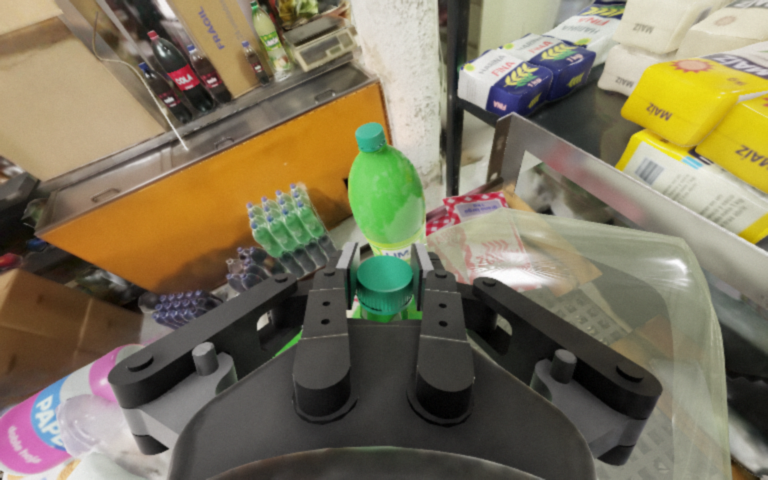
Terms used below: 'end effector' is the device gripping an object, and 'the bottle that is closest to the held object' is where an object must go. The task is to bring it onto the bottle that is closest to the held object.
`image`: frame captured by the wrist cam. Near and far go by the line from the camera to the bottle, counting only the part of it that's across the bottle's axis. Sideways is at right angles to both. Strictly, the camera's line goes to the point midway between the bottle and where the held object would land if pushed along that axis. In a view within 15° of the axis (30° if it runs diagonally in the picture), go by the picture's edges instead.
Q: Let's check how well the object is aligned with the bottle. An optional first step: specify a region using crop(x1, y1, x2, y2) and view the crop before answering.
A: crop(320, 230, 440, 350)
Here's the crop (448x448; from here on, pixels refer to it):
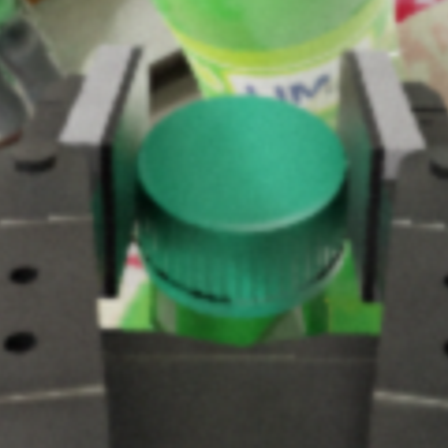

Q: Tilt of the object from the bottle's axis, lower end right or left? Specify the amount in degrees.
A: Left, 18°

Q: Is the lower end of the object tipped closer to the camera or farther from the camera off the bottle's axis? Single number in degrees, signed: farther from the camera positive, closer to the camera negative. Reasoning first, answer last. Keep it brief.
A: Lower end at (241,236)
10 mm back along its center line: (241,187)
If it were straight, that would be at (227,206)
The difference has a component of 13.5 px farther from the camera
At about 6.08 px/mm, that's 13.5 / 6.08 = 2.2 mm
Its back end leans asin(2.2 / 10) = 13° that way, so its lower end points closer to the camera
=> -13

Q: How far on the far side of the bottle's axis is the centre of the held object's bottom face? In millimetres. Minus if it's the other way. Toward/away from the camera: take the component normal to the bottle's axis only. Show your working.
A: Lower end at (241,236), bottle at (219,286)
Gap along the axis ≈ 18.7 mm
Pushed straight on, it lands at (263,284)
Its miss has a component of 18.6 px closer to the camera
Scale that way ≈ 5.57 px/mm
Offset = 18.6 / 5.57 = 3.3 mm
=> -3.3

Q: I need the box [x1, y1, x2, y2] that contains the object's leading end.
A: [137, 167, 345, 318]

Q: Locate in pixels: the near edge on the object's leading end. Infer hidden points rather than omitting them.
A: (289,310)

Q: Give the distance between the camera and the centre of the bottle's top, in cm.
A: 17.2 cm

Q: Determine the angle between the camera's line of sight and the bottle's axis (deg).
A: 26°

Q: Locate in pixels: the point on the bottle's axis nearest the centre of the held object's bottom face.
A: (193,239)
